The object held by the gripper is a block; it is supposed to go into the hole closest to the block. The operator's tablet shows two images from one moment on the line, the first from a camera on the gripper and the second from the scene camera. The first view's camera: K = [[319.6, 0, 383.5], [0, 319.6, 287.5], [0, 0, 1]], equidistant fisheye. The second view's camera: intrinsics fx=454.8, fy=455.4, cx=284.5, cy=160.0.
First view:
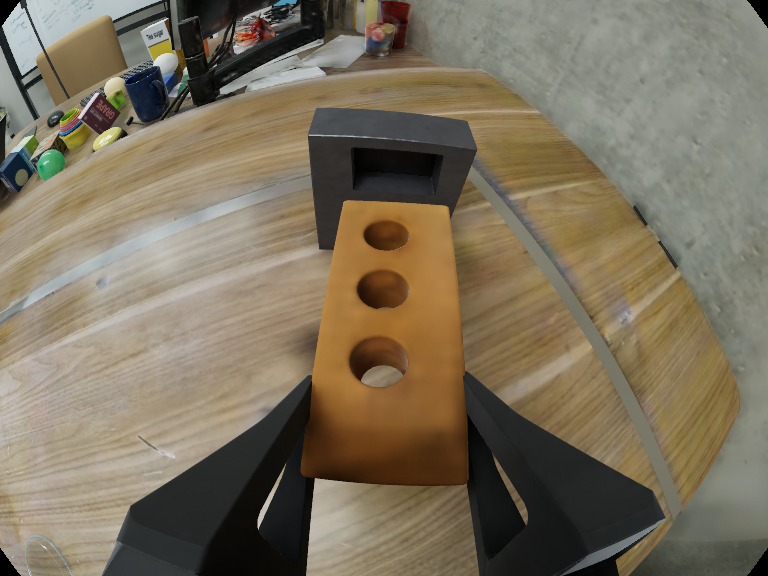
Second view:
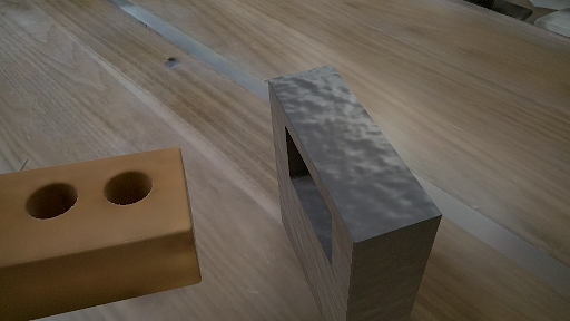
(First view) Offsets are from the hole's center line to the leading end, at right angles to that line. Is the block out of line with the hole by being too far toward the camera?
Yes
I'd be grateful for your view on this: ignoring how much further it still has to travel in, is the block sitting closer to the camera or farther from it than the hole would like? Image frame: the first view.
closer
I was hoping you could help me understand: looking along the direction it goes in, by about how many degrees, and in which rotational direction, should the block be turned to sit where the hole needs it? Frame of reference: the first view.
5° clockwise
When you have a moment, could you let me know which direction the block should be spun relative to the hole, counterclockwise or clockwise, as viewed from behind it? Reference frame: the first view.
Clockwise
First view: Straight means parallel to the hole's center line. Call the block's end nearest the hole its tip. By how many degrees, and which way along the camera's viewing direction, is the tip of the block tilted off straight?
5° away from the camera
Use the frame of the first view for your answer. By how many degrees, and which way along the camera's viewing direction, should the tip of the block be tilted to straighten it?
5° toward the camera
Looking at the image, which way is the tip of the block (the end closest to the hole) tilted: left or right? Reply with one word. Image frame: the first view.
right
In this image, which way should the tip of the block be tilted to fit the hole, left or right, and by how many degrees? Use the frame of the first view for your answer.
Left, 3 degrees
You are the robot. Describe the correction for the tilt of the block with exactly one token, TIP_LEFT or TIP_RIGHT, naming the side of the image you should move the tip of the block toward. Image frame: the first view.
TIP_LEFT
